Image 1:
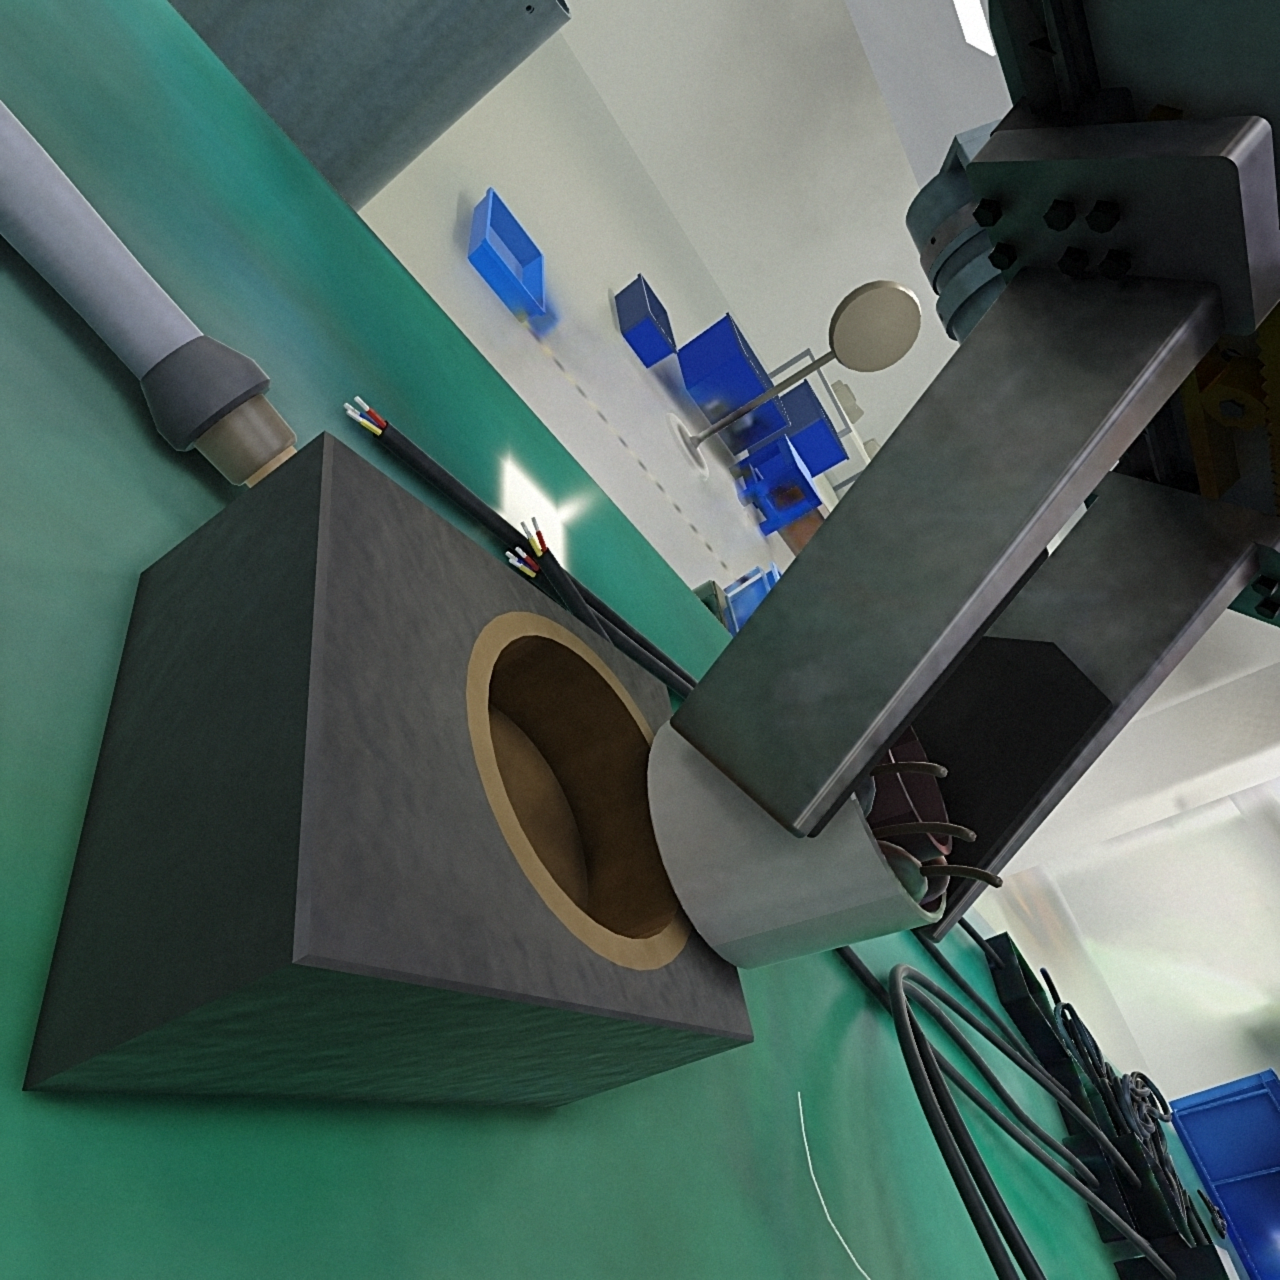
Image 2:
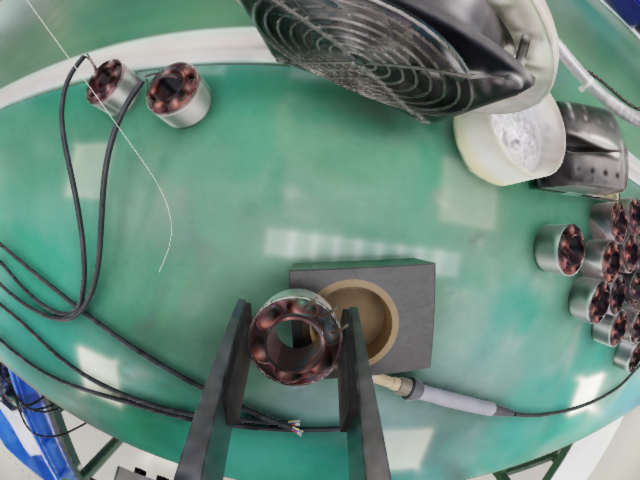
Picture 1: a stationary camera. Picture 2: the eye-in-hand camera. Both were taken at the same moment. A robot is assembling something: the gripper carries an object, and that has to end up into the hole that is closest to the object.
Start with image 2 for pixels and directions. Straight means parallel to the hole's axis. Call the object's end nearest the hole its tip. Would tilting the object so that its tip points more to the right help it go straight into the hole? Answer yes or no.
yes
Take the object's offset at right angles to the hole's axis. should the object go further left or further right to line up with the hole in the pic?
further right
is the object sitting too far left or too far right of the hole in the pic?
too far left
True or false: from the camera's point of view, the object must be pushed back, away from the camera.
True
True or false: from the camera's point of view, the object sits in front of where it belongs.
True
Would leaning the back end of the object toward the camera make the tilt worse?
Yes
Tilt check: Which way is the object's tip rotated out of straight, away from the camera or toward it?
The tip is rotated 5° away from the camera.
